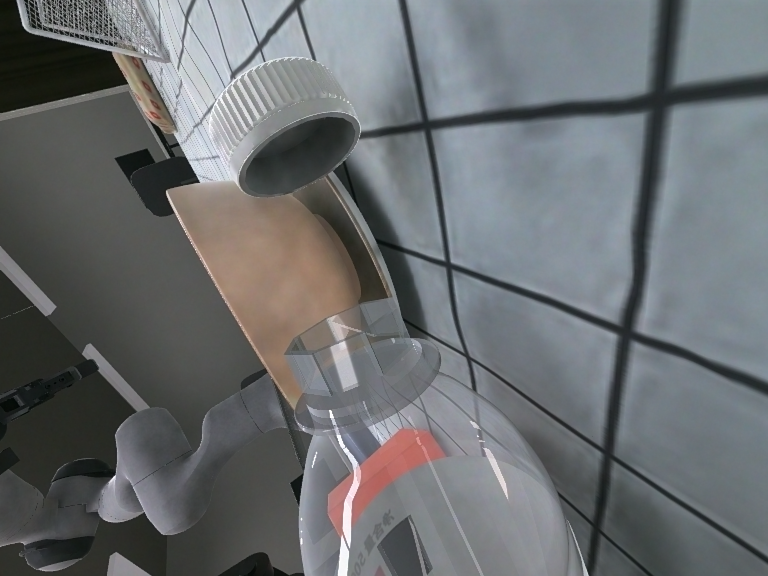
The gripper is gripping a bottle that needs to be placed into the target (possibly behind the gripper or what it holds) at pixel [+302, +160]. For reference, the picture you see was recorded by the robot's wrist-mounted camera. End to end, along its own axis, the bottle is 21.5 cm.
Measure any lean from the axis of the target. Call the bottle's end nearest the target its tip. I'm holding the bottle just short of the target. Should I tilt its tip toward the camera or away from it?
Away from the camera.

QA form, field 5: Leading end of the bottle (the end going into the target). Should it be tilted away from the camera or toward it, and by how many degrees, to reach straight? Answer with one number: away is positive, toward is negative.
12°

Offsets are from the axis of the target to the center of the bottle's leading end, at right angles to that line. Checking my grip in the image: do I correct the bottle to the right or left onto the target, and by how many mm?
Right, 9.9 mm

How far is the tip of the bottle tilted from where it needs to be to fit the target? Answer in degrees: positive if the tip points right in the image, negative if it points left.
+6°

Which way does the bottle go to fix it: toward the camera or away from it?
Away from the camera, 4.9 mm.
